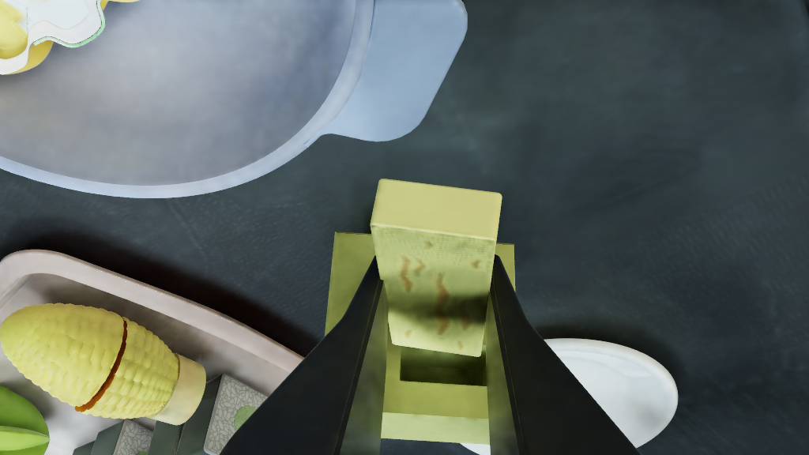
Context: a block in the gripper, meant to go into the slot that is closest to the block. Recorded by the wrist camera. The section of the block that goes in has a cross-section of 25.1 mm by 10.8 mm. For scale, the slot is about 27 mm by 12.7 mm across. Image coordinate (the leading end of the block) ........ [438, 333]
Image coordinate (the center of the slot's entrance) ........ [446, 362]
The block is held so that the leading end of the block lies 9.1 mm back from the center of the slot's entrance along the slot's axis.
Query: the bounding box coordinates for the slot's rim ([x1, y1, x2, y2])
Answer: [399, 339, 493, 386]
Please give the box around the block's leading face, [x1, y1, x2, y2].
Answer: [391, 309, 485, 357]
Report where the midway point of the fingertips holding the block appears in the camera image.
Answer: [441, 274]
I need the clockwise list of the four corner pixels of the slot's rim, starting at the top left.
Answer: [401, 339], [492, 345], [493, 386], [399, 380]
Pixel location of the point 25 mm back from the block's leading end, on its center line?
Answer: [438, 301]
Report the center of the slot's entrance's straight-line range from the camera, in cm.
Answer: 23.7 cm
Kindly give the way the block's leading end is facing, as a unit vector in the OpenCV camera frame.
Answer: [0.04, 0.45, 0.89]
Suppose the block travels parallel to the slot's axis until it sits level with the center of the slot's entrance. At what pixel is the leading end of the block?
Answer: [435, 345]
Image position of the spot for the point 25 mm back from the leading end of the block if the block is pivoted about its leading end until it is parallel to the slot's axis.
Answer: [448, 294]
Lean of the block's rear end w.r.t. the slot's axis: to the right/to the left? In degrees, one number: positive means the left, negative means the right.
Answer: 5.0
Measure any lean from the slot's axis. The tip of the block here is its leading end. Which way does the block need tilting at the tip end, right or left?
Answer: Left
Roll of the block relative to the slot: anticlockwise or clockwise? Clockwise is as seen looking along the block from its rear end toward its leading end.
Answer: Clockwise
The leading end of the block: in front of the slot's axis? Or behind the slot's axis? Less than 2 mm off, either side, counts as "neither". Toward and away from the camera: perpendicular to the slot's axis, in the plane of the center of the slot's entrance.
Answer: Behind
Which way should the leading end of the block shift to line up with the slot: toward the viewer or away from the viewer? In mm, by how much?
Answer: 4.2 mm toward
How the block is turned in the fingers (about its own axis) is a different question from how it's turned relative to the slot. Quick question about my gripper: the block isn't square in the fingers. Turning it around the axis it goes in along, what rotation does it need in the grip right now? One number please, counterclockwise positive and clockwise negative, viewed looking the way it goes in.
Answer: 7.6°
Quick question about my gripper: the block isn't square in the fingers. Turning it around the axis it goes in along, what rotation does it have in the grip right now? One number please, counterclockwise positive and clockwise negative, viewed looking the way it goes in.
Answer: -7.6°
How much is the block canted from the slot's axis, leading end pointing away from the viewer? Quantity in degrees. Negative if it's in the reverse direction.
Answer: 5.6
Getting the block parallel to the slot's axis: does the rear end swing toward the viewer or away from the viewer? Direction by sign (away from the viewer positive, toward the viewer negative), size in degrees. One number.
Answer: 5.6
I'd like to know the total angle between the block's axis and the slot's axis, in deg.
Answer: 7.5
